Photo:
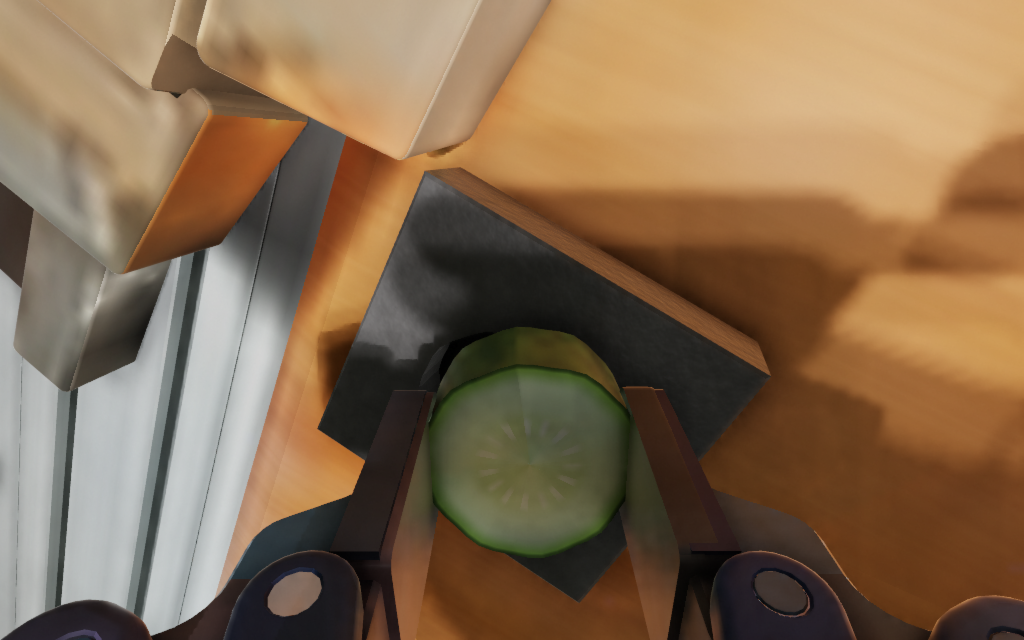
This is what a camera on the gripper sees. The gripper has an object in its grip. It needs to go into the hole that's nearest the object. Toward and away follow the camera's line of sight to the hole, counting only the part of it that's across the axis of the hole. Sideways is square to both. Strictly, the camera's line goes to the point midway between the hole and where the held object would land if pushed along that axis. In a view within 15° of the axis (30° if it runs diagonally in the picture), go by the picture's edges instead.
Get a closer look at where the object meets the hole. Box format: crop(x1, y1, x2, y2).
crop(290, 150, 780, 640)
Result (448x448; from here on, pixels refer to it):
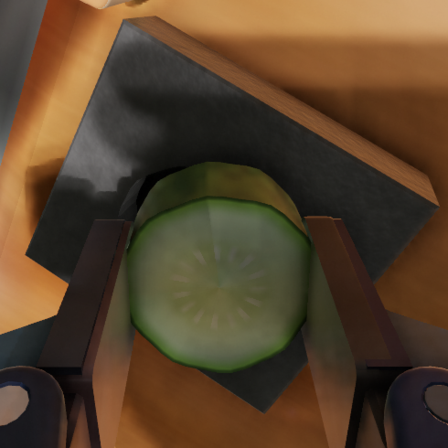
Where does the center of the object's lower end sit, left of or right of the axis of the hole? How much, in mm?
Right, 4.7 mm
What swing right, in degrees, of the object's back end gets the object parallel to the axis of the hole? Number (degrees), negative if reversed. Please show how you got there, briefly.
Leading end at (217, 238)
10 mm back along its center line: (218, 261)
If it were straight, that would be at (204, 261)
The difference has a component of 11.7 px right
At about 5.07 px/mm, that's 11.7 / 5.07 = 2.3 mm
Its back end leans asin(2.3 / 10) = 13° that way, so its leading end points left
Answer: -13
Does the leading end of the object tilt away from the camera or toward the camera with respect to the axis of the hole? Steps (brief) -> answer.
Leading end at (217, 238)
10 mm back along its center line: (218, 261)
If it were straight, that would be at (204, 261)
The difference has a component of 6.8 px toward the camera
At about 4.25 px/mm, that's 6.8 / 4.25 = 1.6 mm
Its back end leans asin(1.6 / 10) = 9° that way, so its leading end points away from the camera
Answer: Away
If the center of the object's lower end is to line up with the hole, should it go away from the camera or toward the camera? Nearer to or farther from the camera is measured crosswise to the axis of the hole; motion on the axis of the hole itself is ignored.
Away
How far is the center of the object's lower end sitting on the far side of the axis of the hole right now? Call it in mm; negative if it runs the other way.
-11.7
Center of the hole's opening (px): (191, 241)
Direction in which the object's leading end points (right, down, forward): [0.01, -0.28, 0.96]
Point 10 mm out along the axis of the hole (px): (178, 261)
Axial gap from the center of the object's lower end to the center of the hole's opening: 11.8 mm
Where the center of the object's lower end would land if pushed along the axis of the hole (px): (229, 216)
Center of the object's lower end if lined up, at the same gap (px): (176, 265)
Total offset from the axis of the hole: 12.6 mm
